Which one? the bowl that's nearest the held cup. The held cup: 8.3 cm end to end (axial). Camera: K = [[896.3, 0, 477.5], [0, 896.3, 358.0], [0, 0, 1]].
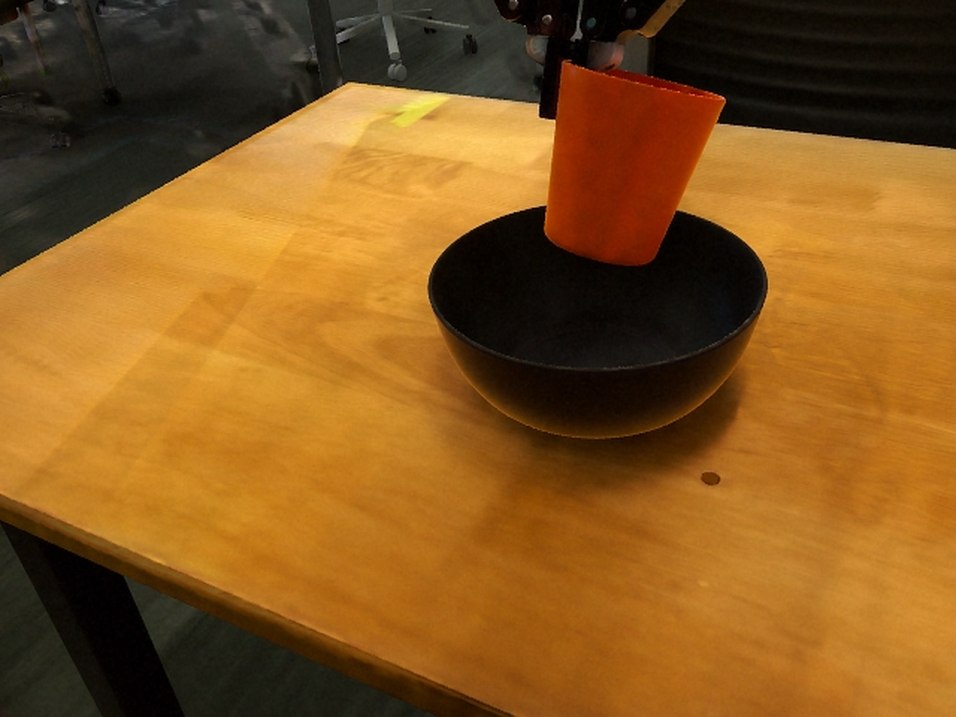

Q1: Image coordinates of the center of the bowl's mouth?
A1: (593, 272)
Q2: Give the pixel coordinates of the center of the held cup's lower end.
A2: (597, 248)
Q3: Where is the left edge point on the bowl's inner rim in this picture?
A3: (432, 273)
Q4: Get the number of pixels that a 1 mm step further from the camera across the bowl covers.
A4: 1.0
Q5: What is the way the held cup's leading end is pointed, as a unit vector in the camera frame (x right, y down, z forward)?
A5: [-0.21, 0.90, 0.37]
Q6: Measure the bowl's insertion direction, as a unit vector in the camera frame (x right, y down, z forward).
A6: [0.07, 0.82, 0.57]
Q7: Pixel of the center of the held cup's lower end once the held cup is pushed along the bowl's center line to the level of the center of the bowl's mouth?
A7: (597, 273)
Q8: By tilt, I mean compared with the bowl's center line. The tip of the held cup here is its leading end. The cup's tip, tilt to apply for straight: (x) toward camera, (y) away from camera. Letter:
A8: y
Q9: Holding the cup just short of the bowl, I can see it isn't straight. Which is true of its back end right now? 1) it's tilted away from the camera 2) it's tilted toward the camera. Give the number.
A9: 1
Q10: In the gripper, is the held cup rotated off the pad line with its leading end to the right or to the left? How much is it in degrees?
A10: 8° left
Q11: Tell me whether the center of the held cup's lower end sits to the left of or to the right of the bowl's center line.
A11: Right
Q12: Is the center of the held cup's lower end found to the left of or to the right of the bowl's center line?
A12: Right
